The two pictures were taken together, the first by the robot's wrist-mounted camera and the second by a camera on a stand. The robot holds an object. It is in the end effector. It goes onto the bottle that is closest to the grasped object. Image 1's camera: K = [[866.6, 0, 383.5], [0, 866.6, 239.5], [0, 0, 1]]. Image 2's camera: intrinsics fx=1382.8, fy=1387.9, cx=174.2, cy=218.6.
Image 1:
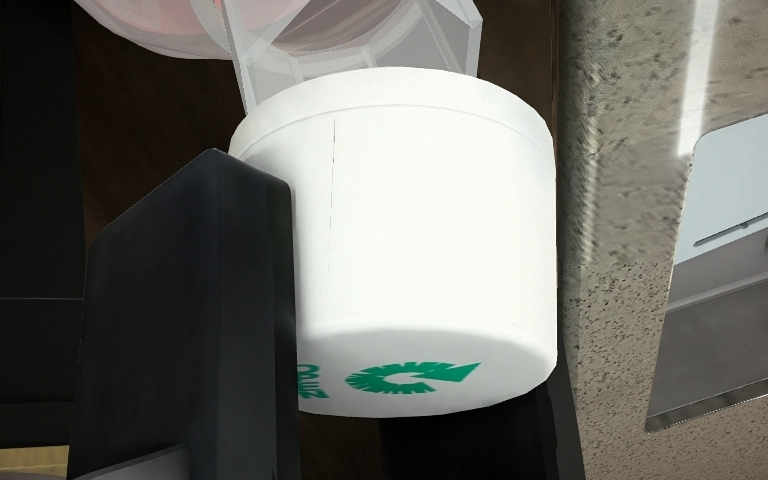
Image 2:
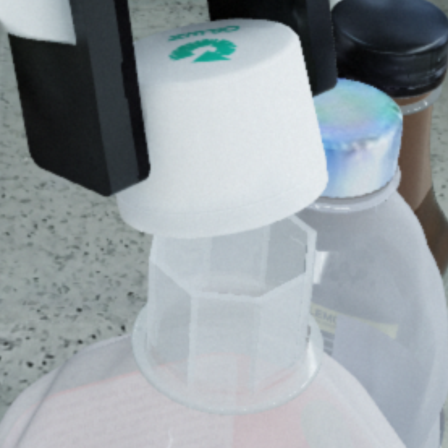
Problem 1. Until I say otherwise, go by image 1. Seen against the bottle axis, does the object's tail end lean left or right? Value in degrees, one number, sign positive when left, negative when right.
16.8

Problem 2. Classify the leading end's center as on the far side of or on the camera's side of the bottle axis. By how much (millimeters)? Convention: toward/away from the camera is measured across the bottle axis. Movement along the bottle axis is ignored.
2 mm to the far side

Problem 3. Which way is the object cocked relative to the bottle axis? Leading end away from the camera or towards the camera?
towards
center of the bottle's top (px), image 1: [365, 79]
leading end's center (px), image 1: [390, 161]
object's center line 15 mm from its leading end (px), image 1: [393, 297]
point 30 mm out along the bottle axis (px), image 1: [449, 298]
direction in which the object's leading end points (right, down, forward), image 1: [-0.02, -0.91, 0.42]
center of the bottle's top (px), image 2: [234, 245]
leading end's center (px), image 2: [222, 192]
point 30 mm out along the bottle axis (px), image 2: [245, 88]
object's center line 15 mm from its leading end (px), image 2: [206, 102]
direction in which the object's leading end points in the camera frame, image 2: [0.18, 0.90, 0.40]
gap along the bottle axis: 10 mm
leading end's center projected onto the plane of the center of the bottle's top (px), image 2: [219, 244]
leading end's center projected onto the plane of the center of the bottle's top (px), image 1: [365, 95]

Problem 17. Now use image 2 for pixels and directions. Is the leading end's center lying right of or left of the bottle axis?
left

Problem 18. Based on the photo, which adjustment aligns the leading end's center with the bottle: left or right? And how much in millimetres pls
2 mm right
